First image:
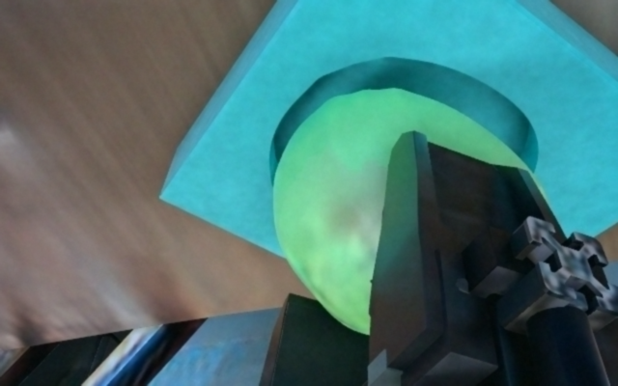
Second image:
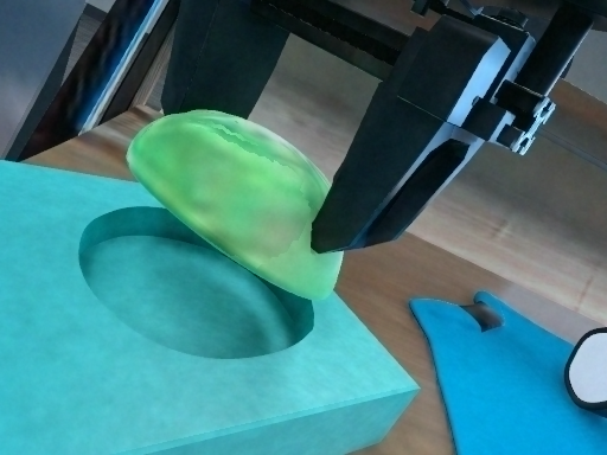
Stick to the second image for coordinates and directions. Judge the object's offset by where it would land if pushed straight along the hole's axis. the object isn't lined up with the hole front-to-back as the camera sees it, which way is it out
forward, toward the camera

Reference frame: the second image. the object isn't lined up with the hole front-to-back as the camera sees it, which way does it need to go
back, away from the camera

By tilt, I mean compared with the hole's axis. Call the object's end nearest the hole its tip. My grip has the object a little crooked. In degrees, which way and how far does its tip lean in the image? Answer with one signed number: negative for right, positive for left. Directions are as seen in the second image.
12°

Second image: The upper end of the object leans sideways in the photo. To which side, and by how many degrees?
Right, 12°

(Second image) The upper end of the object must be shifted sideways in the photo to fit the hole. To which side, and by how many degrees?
Left, 12°

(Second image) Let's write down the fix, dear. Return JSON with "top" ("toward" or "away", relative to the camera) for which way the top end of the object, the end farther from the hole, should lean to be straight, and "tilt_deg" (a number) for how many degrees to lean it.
{"top": "toward", "tilt_deg": 17}
